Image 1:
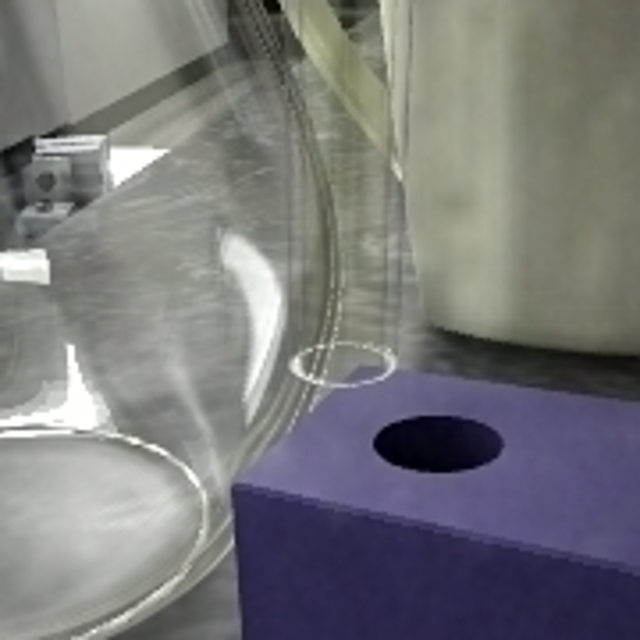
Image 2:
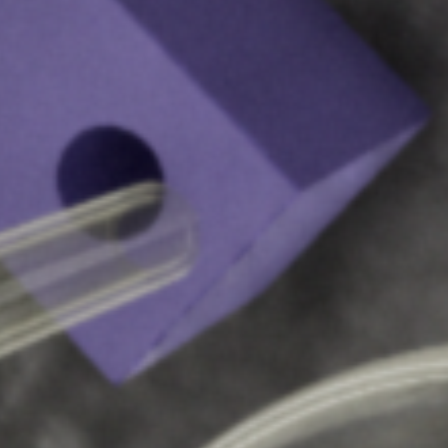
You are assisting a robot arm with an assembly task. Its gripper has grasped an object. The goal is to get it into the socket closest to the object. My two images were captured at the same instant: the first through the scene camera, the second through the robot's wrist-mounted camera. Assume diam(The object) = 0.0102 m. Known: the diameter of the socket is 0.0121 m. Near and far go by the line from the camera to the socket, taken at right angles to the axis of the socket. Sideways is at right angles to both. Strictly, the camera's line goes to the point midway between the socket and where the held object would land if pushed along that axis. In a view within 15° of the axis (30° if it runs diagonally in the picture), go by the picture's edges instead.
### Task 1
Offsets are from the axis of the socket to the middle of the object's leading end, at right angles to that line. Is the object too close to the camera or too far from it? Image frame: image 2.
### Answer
Too close
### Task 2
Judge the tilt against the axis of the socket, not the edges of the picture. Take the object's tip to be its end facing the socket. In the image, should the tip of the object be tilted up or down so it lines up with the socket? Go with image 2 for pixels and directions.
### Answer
up
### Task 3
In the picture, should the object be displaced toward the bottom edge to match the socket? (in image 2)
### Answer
No
